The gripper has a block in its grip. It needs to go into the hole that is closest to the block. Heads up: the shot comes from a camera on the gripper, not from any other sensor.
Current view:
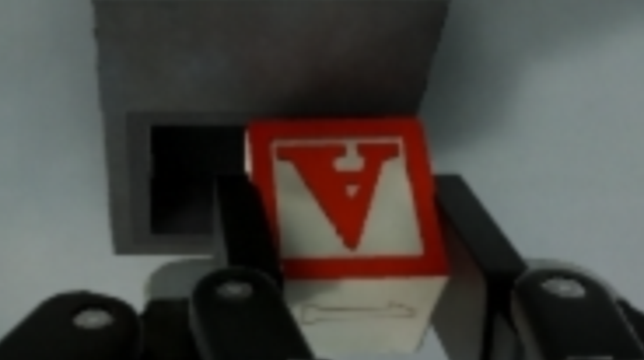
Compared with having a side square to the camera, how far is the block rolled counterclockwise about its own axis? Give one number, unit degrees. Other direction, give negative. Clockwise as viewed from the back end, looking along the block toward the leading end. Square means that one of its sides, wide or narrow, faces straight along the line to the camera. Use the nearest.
-9
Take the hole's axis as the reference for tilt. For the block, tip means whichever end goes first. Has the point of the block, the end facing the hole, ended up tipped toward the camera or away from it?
Toward the camera
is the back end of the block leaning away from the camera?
yes
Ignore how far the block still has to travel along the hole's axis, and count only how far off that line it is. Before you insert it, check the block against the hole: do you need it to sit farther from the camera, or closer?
Farther
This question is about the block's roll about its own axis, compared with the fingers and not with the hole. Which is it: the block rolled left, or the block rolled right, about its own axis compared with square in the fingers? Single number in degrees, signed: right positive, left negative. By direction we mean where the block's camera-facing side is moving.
-2
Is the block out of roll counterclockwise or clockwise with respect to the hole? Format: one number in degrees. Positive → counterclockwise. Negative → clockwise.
2
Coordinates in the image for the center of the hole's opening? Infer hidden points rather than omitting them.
(242, 184)
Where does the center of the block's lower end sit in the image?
(325, 164)
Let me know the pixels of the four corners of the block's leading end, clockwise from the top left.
(246, 119), (421, 115), (395, 204), (242, 208)
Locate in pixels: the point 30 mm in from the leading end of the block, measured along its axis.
(345, 318)
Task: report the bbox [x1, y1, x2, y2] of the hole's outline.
[148, 124, 347, 235]
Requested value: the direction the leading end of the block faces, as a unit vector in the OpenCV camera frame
[0.00, -0.79, 0.62]
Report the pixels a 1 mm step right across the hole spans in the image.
5.2
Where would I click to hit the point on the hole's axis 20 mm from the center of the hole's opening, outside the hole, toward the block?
(248, 275)
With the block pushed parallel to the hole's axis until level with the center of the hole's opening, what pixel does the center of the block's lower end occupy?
(324, 158)
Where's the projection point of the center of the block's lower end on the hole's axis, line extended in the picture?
(242, 190)
